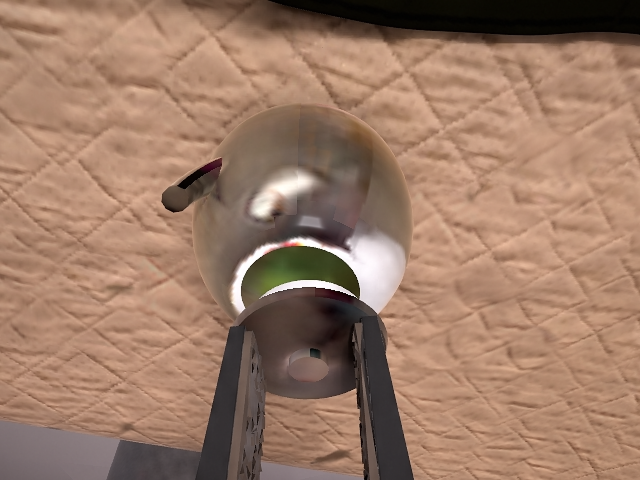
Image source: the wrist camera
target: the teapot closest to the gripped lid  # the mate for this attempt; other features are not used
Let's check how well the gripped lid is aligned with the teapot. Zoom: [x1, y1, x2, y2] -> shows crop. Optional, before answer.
[190, 140, 440, 390]
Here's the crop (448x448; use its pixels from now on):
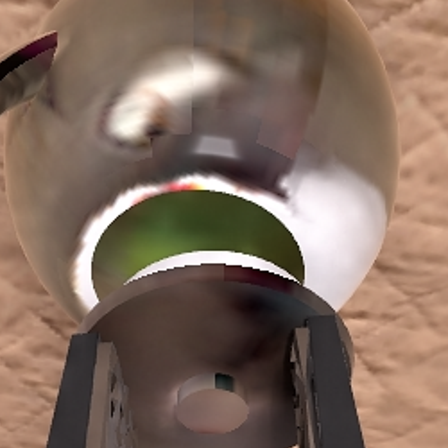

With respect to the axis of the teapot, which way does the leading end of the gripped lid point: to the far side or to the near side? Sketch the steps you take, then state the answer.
Leading end at (212, 328)
10 mm back along its center line: (212, 374)
If it were straight, that would be at (211, 372)
The difference has a component of 2.6 px to the far side
At about 4.44 px/mm, that's 2.6 / 4.44 = 0.6 mm
Its rear end leans asin(0.6 / 10) = 3° that way, so its leading end points to the near side
Final answer: near side

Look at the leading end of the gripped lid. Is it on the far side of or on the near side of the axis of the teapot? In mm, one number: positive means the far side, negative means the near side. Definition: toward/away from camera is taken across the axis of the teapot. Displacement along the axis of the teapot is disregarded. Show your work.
Leading end at (212, 328), teapot at (198, 276)
Gap along the axis ≈ 17.4 mm
Pushed straight in, it lands at (213, 262)
Its miss has a component of 14.3 px to the near side
Scale that way ≈ 4.18 px/mm
Offset = 14.3 / 4.18 = 3.4 mm
Final answer: -3.4
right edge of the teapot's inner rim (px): (305, 279)
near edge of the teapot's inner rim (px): (200, 188)
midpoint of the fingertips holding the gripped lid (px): (211, 385)
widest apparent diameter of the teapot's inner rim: 215 px
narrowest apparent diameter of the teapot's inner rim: 164 px
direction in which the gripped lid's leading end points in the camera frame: [-0.02, -0.61, 0.79]
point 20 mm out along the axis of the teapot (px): (194, 353)
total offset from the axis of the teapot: 4.4 mm
